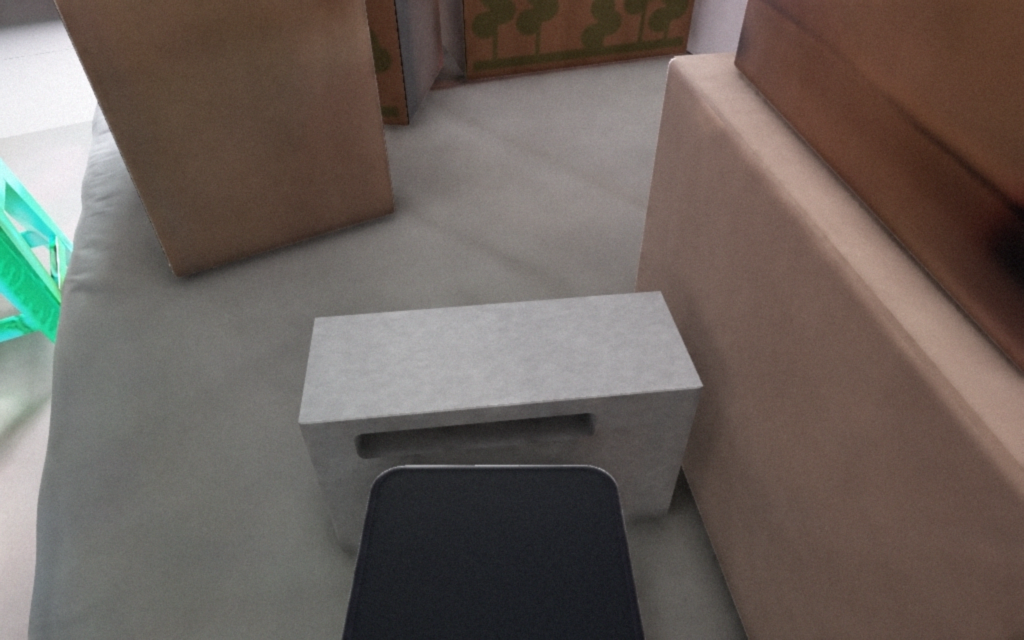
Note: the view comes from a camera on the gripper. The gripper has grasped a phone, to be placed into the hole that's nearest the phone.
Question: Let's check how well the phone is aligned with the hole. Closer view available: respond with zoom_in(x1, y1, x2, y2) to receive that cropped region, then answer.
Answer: zoom_in(320, 160, 800, 640)
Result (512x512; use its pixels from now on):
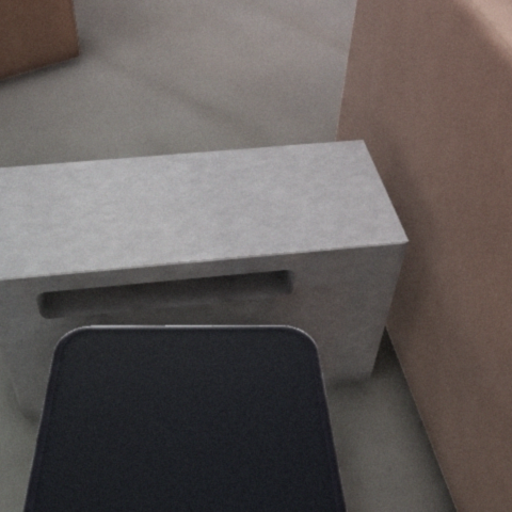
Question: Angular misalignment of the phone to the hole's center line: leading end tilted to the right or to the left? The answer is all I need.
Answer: Right
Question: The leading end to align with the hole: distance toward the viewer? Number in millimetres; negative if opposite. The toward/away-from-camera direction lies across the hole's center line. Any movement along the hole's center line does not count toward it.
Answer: 4
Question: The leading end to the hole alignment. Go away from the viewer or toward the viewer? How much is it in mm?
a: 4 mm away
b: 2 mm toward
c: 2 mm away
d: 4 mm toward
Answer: d
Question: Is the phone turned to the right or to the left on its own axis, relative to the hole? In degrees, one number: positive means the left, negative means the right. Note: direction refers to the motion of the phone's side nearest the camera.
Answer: -1
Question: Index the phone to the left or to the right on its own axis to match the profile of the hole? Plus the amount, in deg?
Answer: 1° left
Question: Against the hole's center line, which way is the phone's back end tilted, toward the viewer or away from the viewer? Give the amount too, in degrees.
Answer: 5° toward
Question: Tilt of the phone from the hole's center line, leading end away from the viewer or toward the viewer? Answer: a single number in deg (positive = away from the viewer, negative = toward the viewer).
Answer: 5
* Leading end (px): [186, 333]
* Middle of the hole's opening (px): [168, 294]
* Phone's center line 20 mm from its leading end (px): [186, 389]
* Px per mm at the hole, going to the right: 3.2
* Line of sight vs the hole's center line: 52°
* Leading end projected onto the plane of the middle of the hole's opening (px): [182, 301]
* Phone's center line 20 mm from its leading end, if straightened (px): [193, 392]
